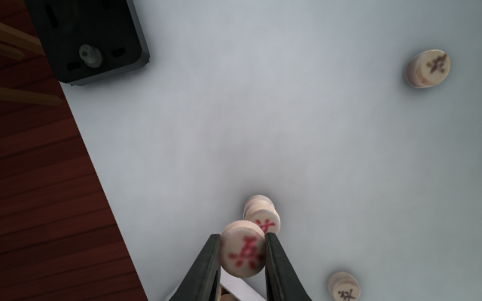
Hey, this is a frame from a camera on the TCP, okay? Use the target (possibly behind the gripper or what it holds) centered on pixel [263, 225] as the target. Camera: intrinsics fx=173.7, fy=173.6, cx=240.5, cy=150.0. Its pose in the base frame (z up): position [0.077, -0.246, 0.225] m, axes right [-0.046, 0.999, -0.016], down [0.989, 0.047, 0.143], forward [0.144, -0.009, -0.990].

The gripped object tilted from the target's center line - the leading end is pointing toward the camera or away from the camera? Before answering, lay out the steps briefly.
If it were straight, the gripped object would be seen about 36° from end-on
It's seen about 26° from end-on
Its back end leans 36 - 26 = 10° toward the camera, so its leading end points away from the camera
=> away

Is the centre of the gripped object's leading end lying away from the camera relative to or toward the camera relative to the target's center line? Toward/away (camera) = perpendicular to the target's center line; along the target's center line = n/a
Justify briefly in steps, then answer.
Leading end at (242, 243), target at (263, 225)
Gap along the axis ≈ 30.6 mm
Pushed straight on, it lands at (243, 214)
Its miss has a component of 12.7 px toward the camera
Scale that way ≈ 1.28 px/mm
Offset = 12.7 / 1.28 = 9.9 mm
=> toward

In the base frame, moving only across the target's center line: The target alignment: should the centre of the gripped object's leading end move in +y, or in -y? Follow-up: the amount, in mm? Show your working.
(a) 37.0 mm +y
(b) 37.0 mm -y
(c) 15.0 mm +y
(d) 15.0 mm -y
Move right ≈ 13.6 mm, along [-0.15, 0.99, 0.00]
Move away from the camera ≈ 10.0 mm, along [0.99, 0.15, 0.00]
y: 13.6 × 0.99 + 10.0 × 0.15 = 15.0 mm
=> c

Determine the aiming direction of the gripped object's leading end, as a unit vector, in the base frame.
[0.17, 0.02, -0.99]

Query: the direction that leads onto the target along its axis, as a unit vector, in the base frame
[0.00, 0.00, -1.00]

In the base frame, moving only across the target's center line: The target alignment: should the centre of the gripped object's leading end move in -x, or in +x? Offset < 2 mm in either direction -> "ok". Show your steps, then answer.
Move right ≈ 13.6 mm, along [-0.15, 0.99, 0.00]
Move away from the camera ≈ 10.0 mm, along [0.99, 0.15, 0.00]
x: 13.6 × -0.15 + 10.0 × 0.99 = 7.9 mm
=> +x

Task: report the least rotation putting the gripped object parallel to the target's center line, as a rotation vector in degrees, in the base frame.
[-1, 10, 0]

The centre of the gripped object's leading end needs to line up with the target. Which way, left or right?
right

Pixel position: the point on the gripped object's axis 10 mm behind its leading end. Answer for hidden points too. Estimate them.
(242, 253)

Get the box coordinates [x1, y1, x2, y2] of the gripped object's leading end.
[219, 219, 266, 266]

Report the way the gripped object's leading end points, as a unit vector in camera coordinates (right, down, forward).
[0.03, 0.03, 1.00]

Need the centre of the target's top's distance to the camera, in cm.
14.0 cm

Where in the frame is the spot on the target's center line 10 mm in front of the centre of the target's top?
(264, 234)

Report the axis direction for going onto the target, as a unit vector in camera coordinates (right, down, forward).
[0.02, -0.14, 0.99]

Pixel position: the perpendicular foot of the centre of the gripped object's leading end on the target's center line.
(269, 257)
